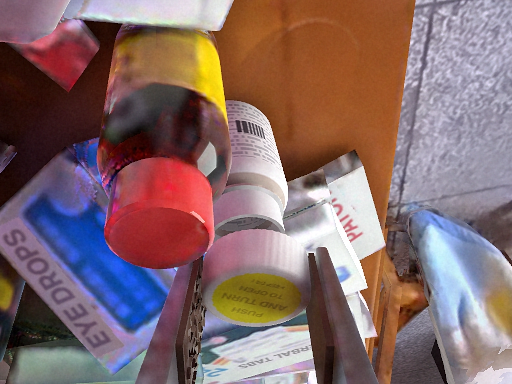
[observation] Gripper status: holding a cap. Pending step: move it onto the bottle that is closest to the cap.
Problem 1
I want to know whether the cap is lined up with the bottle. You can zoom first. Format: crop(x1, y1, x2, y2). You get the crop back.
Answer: crop(160, 150, 330, 320)
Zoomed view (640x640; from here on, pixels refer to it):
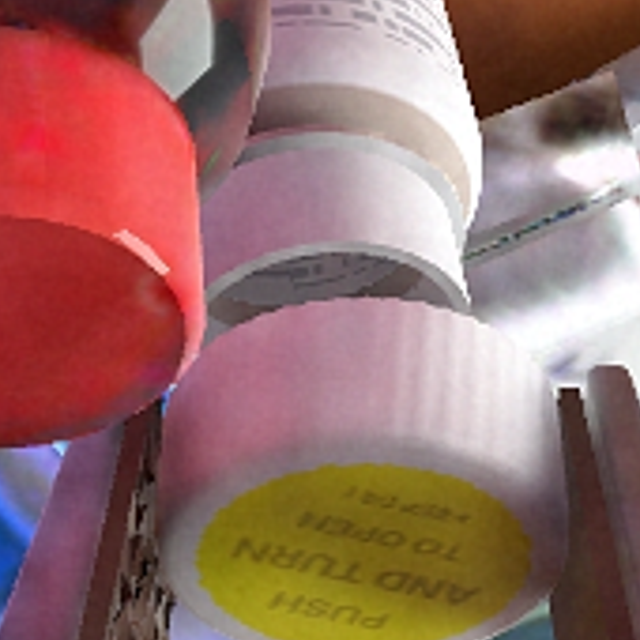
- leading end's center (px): [361, 428]
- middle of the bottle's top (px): [322, 348]
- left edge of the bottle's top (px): [169, 374]
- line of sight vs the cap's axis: 53°
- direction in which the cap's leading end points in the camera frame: [-0.01, -0.69, 0.72]
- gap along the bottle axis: 12 mm
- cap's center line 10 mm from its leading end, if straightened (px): [376, 515]
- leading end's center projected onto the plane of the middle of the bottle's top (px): [344, 330]
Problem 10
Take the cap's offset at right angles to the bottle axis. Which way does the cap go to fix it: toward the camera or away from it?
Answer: Away from the camera, 2 mm.
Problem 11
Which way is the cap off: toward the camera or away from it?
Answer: Toward the camera, 2 mm.
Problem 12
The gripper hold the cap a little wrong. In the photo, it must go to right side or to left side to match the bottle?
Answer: Left side
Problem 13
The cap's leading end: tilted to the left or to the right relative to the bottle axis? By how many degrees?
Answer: right, 7°
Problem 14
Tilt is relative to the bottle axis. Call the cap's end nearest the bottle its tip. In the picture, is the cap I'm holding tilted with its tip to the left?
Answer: No
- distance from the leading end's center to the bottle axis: 3 mm
